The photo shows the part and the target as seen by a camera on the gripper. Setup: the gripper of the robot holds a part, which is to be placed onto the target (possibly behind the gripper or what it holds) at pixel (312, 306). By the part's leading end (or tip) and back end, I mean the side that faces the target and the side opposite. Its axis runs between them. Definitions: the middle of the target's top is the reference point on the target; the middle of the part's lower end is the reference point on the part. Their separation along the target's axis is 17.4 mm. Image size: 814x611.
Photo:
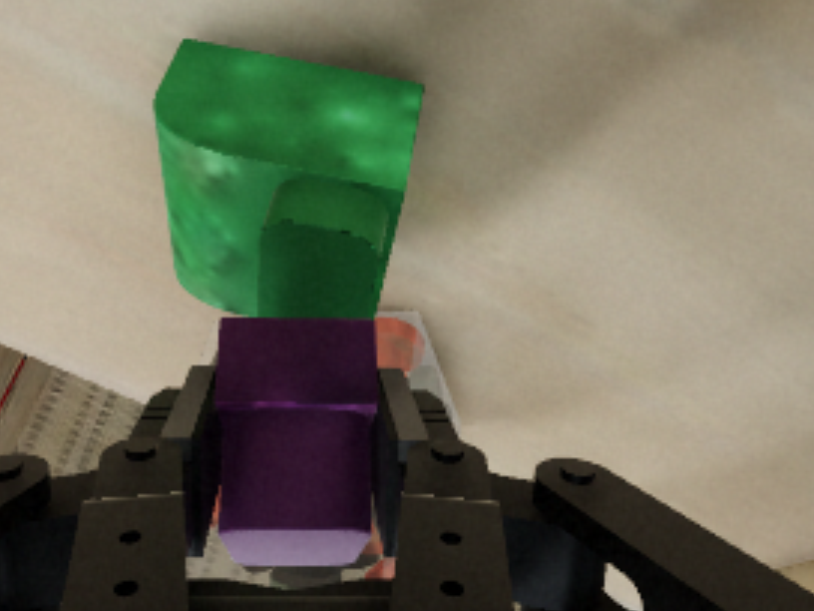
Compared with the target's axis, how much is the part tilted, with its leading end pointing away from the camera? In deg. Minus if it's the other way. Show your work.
If it were straight, the part would be seen about 60° from end-on
It's seen about 70° from end-on
Its back end leans 70 - 60 = 10° away from the camera, so its leading end points towards the camera
Answer: -10
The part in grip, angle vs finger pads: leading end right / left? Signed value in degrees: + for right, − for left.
0
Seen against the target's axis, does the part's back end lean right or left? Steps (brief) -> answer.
Leading end at [297, 372]
30 mm back along its center line: [295, 505]
If it were straight, that would be at [266, 495]
The difference has a component of 31.7 px right
At about 4.75 px/mm, that's 31.7 / 4.75 = 6.7 mm
Its back end leans asin(6.7 / 30) = 13° that way, so its leading end points left
Answer: Right
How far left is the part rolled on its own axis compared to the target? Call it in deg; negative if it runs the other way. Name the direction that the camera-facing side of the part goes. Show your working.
Across its leading end, its midline runs from [231, 372] to [362, 373]
Matched to the target, that would run from [230, 371] to [362, 373]
So it's rolled about 1° left
Answer: 1
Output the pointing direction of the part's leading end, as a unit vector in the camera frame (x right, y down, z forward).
[-0.01, -0.90, 0.44]
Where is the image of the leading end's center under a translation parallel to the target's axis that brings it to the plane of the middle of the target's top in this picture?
[312, 312]
